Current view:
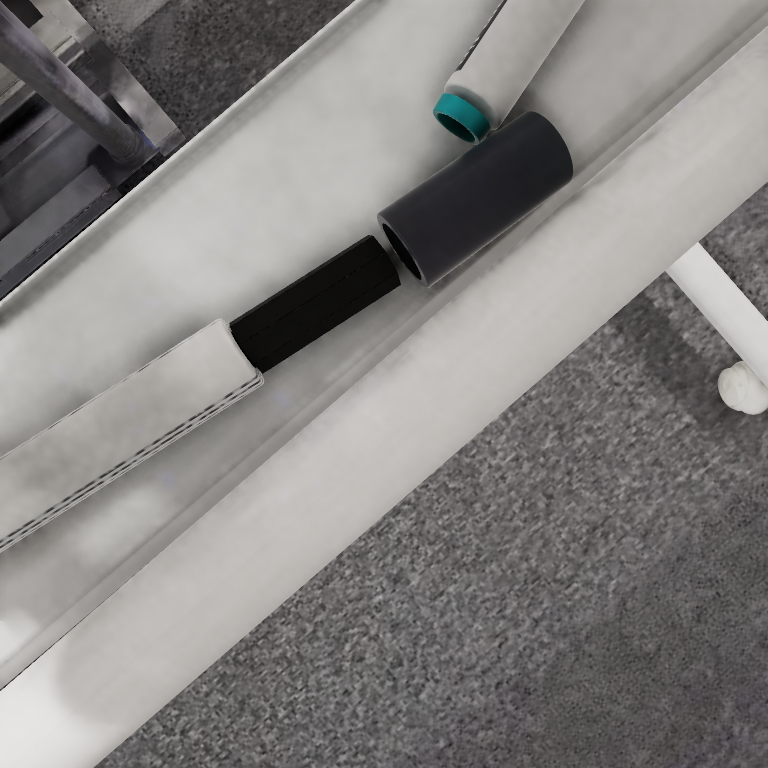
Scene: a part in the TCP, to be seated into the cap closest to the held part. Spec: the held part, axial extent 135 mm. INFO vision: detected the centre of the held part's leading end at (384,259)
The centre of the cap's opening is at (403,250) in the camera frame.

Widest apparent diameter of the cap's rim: 69 px
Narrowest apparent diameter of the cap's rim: 10 px
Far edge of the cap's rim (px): (399,253)
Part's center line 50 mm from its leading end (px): (199,378)
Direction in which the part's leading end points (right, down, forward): [0.83, -0.55, 0.07]
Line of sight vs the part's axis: 80.0 degrees
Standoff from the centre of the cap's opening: 4 mm
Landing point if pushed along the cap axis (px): (399,249)
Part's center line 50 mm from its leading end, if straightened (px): (208,385)
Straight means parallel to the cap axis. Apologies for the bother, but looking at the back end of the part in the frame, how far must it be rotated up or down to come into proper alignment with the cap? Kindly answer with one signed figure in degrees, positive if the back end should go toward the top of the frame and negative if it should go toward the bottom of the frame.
-2.8°
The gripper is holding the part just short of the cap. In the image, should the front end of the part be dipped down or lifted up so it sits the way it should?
up
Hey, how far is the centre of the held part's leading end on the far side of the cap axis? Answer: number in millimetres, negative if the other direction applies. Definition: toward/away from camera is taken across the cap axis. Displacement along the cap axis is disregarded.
4
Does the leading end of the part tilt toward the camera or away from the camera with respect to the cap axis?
Away
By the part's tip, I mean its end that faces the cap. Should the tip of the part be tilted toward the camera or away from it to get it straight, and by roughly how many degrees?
Toward the camera, 3.2°
